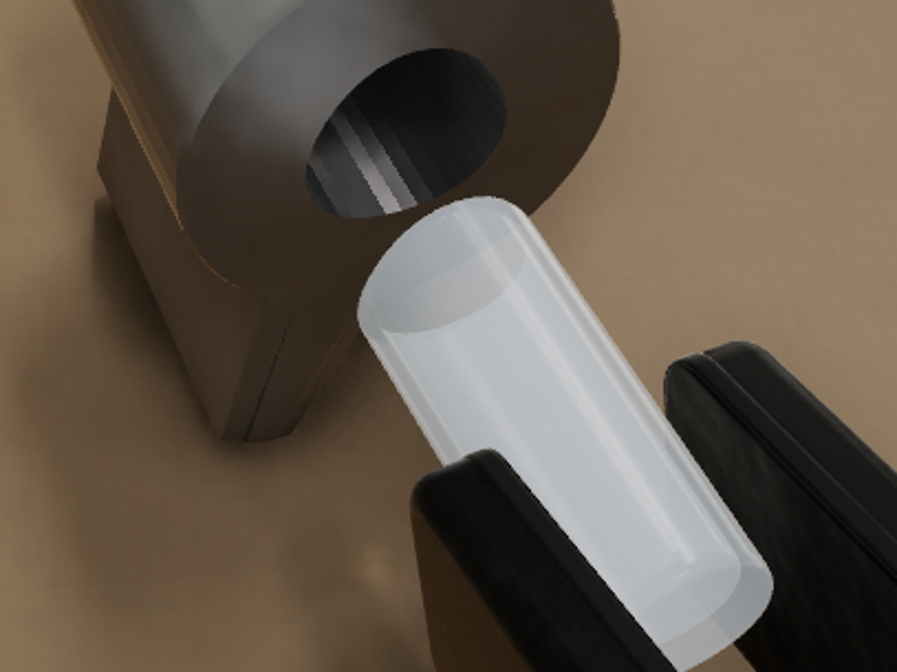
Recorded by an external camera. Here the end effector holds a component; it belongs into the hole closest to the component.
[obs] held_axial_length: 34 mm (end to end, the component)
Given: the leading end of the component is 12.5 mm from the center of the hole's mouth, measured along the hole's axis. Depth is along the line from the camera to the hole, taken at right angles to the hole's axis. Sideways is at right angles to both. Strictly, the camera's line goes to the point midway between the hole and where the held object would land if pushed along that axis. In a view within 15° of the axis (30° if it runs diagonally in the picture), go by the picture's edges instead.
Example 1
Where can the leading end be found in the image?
x=449, y=272

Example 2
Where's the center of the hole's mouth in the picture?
x=408, y=138

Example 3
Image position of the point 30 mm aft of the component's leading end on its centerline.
x=649, y=582

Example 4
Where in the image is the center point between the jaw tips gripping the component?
x=582, y=502

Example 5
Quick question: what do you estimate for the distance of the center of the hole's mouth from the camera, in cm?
13.4 cm

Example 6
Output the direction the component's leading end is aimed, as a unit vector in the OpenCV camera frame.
[-0.40, -0.70, 0.59]

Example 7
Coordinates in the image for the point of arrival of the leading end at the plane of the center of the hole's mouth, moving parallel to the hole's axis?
x=383, y=165

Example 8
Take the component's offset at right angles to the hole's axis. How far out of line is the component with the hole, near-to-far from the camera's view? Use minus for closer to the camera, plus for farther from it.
+1 mm

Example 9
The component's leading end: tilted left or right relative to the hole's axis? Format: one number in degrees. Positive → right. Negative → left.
-1

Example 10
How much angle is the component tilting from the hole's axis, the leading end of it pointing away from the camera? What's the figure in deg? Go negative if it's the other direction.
0

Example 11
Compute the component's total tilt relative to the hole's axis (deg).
1°
